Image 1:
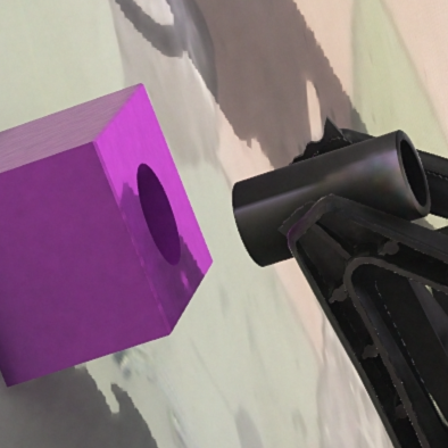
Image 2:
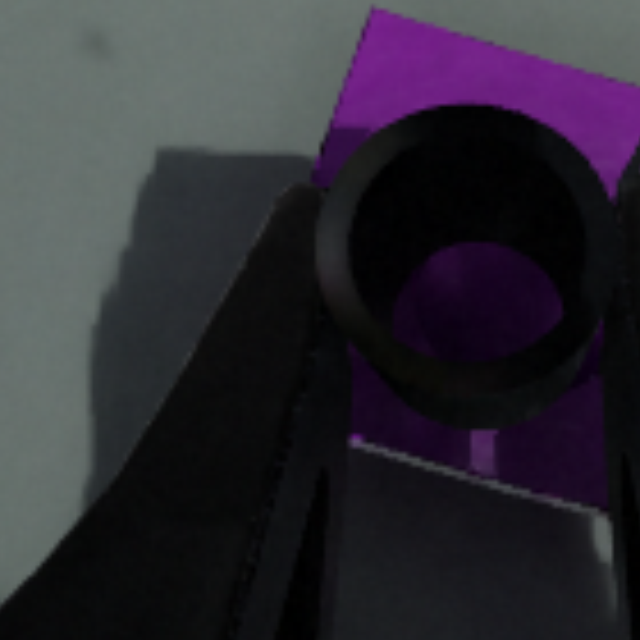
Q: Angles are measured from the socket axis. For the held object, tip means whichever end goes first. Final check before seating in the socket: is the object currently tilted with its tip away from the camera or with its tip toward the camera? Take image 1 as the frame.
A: It is tilted with its tip 3° away from the camera.
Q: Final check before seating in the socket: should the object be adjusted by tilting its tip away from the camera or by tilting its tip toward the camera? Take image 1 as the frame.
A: It should be adjusted by tilting its tip 3° toward the camera.
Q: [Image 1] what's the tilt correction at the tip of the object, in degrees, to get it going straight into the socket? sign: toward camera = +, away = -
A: +3°
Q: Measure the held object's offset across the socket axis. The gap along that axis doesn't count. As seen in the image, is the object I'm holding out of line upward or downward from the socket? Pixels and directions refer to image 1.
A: downward
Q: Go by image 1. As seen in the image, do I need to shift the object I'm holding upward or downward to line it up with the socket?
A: upward
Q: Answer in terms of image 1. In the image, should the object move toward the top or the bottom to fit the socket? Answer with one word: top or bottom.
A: top
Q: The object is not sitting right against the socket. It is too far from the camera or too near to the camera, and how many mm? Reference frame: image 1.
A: Too near to the camera, by 2 mm.
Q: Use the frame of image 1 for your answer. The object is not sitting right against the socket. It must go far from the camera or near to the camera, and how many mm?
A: Far from the camera, by 2 mm.
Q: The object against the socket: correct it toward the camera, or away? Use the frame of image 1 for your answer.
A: away
